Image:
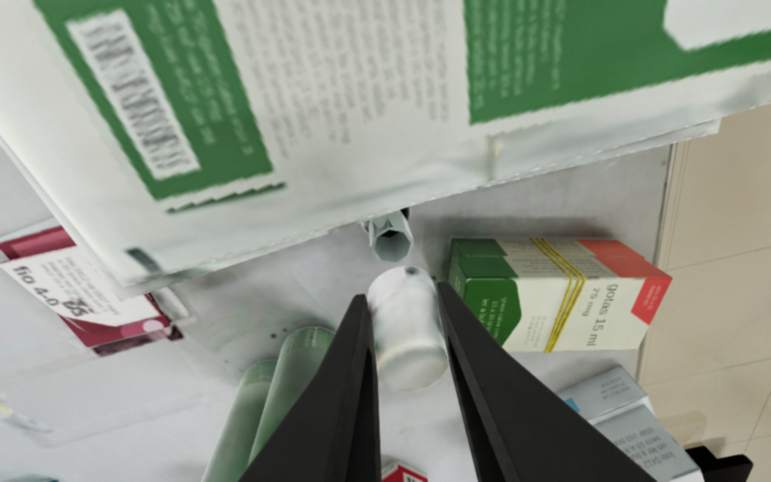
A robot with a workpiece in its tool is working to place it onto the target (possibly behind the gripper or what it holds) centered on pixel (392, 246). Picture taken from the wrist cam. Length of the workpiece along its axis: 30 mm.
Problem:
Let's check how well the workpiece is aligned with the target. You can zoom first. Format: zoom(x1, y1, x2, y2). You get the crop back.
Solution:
zoom(320, 200, 520, 400)
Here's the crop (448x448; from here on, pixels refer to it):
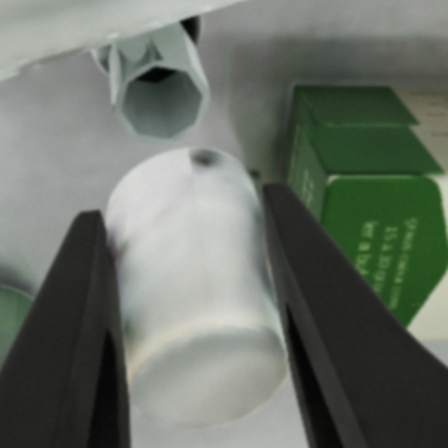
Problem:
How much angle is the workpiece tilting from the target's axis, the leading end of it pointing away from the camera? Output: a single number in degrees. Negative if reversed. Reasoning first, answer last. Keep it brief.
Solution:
Leading end at [179, 204]
20 mm back along its center line: [197, 314]
If it were straight, that would be at [197, 302]
The difference has a component of 13.0 px further from the camera
At about 6.36 px/mm, that's 13.0 / 6.36 = 2.0 mm
Its back end leans asin(2.0 / 20) = 6° that way, so its leading end points nearer to the camera
So: -6
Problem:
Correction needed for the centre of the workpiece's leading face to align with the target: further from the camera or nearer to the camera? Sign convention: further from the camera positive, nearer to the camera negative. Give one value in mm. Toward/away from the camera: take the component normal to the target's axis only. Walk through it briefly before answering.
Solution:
Leading end at [179, 204], target at [162, 104]
Gap along the axis ≈ 27.6 mm
Pushed straight on, it lands at [162, 114]
Its miss has a component of 10.3 px further from the camera
Scale that way ≈ 5.03 px/mm
Offset = 10.3 / 5.03 = 2.0 mm
So: -2.0
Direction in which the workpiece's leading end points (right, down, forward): [-0.07, -0.53, 0.84]
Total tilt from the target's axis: 6°
